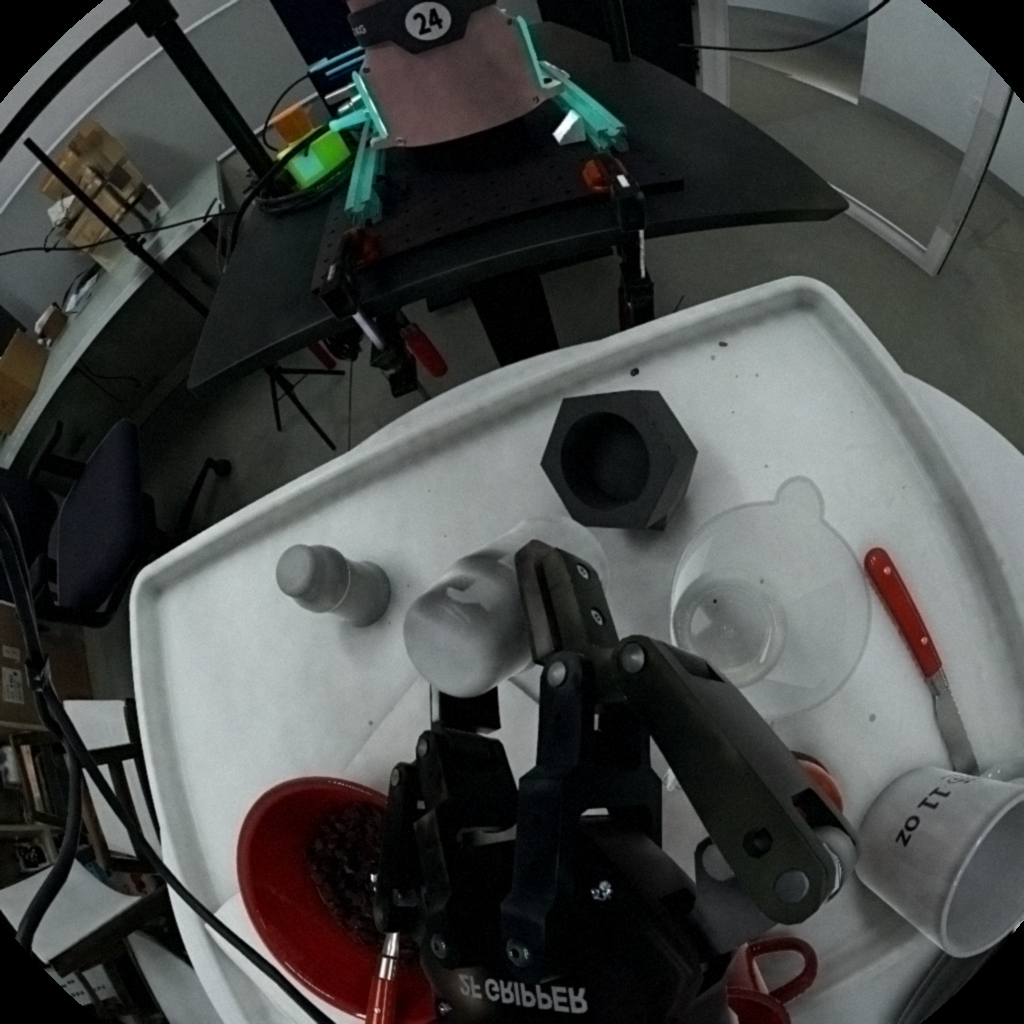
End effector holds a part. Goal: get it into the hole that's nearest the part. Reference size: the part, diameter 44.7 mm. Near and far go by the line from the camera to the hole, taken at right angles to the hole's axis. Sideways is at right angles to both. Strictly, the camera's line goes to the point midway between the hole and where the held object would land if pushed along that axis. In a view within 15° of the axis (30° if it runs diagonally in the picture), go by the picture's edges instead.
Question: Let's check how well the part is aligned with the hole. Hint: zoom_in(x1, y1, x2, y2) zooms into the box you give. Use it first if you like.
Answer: zoom_in(230, 320, 690, 780)
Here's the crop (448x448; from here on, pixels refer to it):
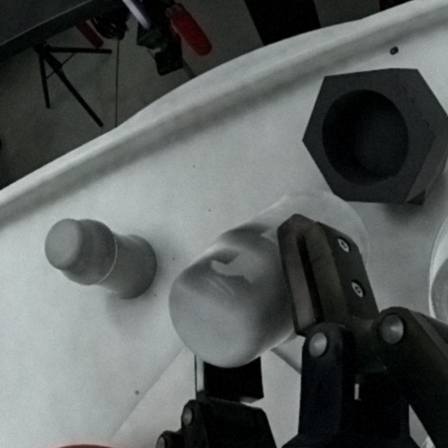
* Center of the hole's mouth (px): (363, 138)
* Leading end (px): (315, 244)
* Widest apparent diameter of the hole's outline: 98 px
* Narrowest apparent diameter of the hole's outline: 85 px
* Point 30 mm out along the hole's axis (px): (329, 148)
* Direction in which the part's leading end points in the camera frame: [0.48, -0.19, 0.86]
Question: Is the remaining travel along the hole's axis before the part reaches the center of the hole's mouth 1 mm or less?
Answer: No
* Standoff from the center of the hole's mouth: 48.0 mm
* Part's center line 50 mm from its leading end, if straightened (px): (224, 295)
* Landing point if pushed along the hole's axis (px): (370, 211)
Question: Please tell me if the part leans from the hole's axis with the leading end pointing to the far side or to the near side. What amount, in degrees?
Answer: Far side, 10°
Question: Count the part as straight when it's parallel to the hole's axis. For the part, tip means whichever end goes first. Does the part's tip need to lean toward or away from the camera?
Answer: It needs to lean toward the camera.
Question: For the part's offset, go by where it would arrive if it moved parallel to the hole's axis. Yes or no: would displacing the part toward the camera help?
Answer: Yes
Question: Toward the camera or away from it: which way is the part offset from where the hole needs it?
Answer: Away
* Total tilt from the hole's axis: 10°
